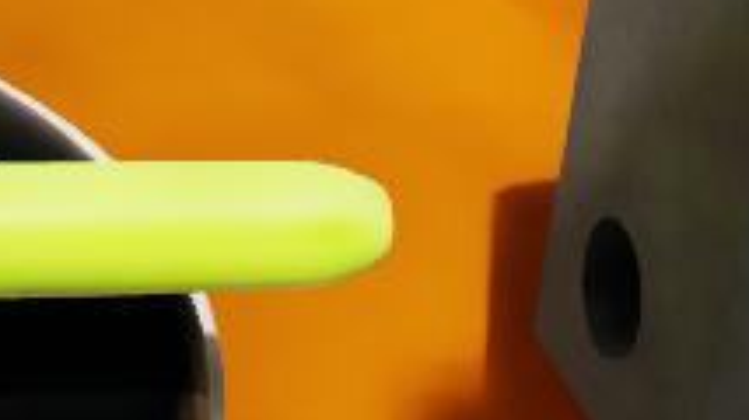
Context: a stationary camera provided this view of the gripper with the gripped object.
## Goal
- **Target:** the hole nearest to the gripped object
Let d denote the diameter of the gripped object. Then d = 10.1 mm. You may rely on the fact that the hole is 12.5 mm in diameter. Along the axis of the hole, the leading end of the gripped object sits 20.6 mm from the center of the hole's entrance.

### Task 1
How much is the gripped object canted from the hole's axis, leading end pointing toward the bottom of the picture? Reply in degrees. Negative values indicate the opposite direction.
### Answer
1
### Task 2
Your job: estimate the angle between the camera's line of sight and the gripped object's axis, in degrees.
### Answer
72
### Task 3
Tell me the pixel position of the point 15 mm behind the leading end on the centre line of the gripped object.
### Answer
(196, 226)
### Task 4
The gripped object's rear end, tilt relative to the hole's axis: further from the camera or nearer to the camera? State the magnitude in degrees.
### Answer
1° nearer
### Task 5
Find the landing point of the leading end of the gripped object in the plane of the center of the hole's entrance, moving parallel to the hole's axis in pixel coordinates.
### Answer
(620, 215)
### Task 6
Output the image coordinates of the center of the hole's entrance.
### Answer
(610, 290)
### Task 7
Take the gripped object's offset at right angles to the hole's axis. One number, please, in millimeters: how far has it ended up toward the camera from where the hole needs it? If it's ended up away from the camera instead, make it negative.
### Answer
+2.6 mm
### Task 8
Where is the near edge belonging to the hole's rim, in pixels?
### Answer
(641, 290)
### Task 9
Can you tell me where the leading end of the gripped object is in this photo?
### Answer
(382, 223)
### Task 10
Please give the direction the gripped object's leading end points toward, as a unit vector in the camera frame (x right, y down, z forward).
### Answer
[0.93, -0.05, 0.35]
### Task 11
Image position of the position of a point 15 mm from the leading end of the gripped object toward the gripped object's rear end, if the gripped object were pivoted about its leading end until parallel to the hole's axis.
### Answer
(195, 230)
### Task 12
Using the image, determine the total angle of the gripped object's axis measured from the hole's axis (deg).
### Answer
2
